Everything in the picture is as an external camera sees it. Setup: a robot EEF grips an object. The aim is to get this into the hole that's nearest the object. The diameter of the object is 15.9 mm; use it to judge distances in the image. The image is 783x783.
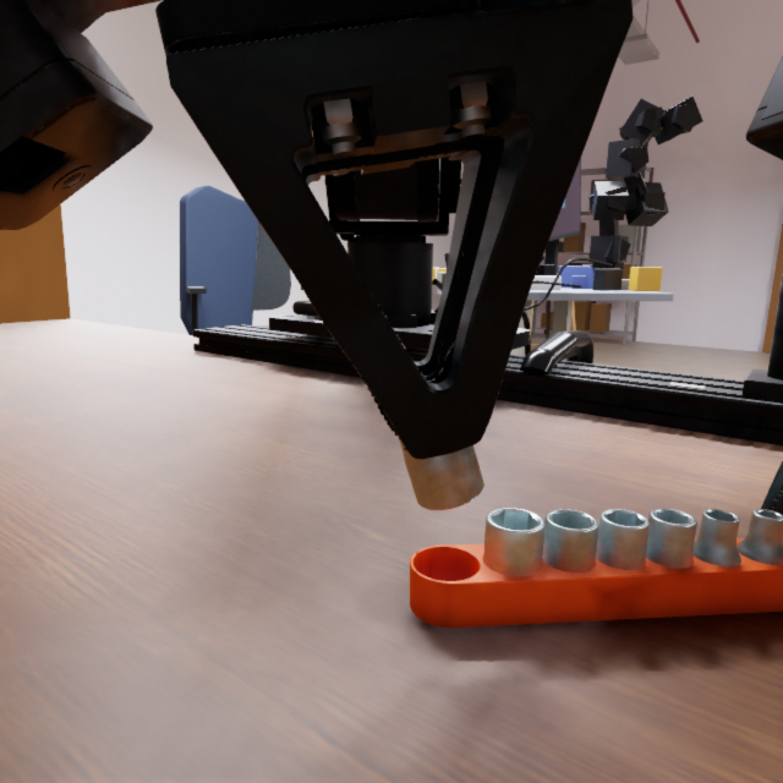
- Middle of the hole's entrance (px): (446, 562)
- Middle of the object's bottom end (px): (450, 493)
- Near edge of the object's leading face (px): (451, 510)
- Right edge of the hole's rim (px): (479, 565)
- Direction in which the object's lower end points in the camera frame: [0.29, 0.93, 0.24]
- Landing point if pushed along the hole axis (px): (447, 569)

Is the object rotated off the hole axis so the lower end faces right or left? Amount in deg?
Right, 17°

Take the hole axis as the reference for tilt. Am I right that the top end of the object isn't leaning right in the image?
Yes

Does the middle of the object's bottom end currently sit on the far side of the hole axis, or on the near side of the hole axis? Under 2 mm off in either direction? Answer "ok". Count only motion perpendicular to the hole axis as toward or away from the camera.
Near side

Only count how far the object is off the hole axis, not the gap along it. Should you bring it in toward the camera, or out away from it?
Out away from it

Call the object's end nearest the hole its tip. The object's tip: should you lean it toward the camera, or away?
toward

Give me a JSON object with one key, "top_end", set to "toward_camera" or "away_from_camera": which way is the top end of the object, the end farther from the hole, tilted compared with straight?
{"top_end": "toward_camera"}
